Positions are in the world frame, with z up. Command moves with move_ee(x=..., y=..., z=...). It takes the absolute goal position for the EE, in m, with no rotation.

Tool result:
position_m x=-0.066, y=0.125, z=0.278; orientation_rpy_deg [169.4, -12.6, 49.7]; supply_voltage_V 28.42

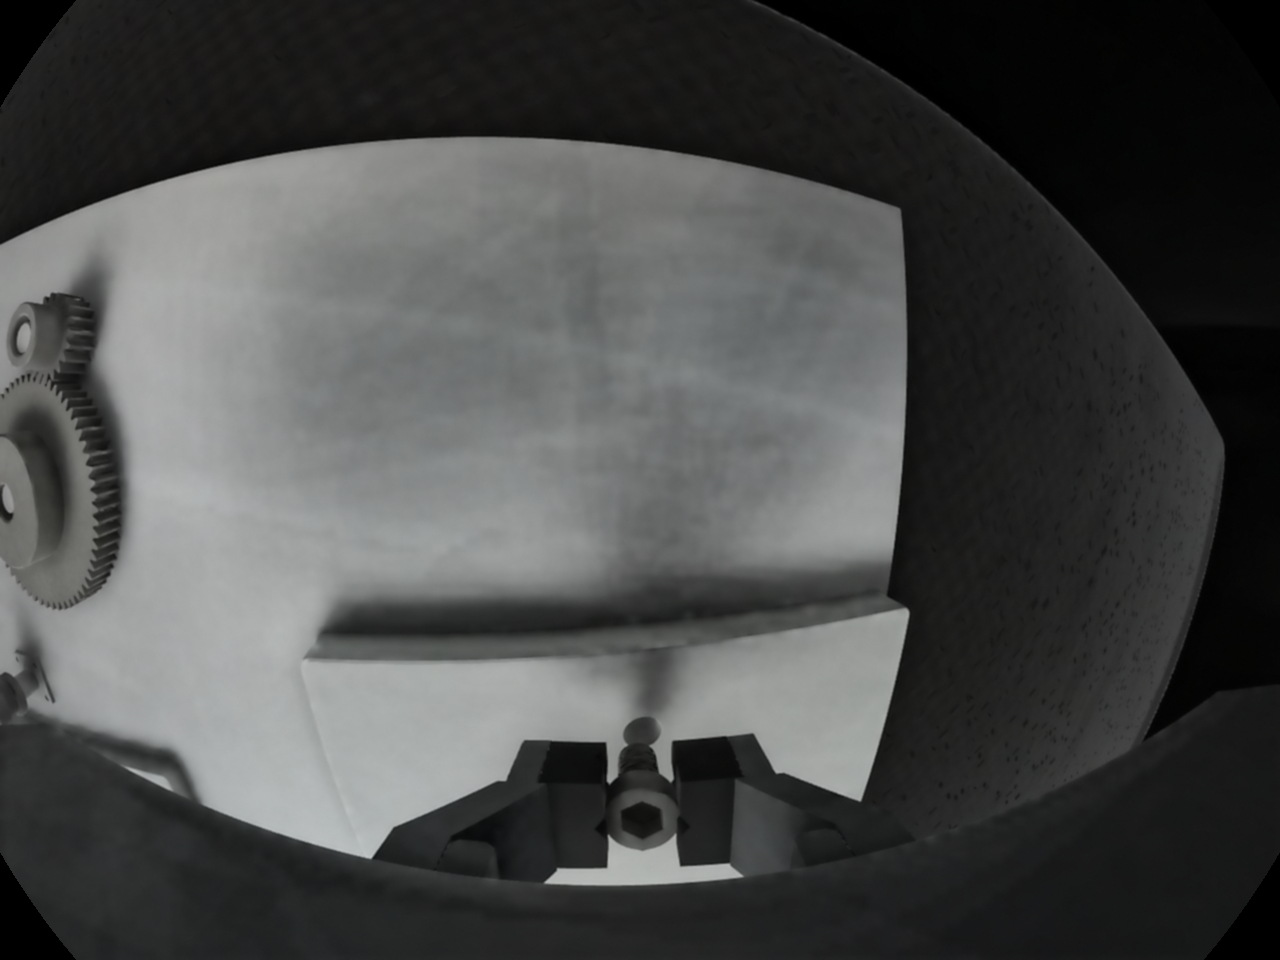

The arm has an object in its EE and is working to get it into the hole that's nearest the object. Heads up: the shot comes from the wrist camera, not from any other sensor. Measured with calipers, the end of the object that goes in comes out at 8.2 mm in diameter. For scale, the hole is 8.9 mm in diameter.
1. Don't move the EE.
move_ee(x=-0.066, y=0.125, z=0.278)
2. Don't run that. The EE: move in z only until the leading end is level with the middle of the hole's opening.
move_ee(x=-0.066, y=0.125, z=0.269)
